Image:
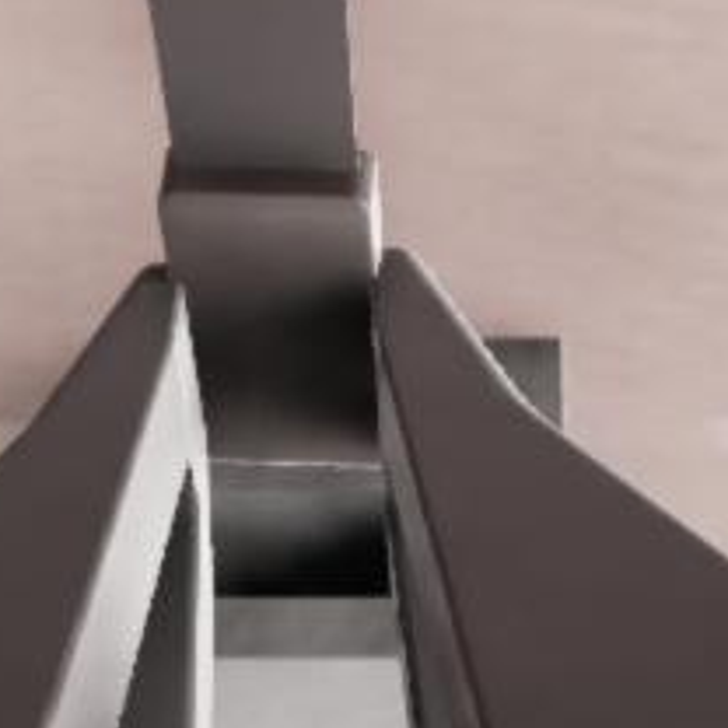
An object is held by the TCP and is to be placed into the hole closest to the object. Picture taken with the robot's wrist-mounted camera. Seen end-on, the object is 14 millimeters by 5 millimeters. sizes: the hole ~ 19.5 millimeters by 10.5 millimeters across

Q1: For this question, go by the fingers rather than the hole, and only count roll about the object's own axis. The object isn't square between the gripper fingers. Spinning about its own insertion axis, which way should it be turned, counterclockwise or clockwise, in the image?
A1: counterclockwise

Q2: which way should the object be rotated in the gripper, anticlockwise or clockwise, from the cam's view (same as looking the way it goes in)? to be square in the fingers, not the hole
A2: anticlockwise

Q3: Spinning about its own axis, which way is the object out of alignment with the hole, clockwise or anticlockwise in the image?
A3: It's out clockwise.

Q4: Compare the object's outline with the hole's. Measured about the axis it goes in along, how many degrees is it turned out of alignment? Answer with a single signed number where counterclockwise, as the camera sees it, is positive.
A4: -2 degrees

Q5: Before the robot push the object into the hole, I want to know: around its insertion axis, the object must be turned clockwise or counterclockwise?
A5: Counterclockwise

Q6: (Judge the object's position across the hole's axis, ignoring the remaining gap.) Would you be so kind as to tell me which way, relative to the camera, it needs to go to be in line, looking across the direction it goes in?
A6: Away from the camera

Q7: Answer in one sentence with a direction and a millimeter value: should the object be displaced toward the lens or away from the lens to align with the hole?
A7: It should be displaced 3.2 mm away from the lens.
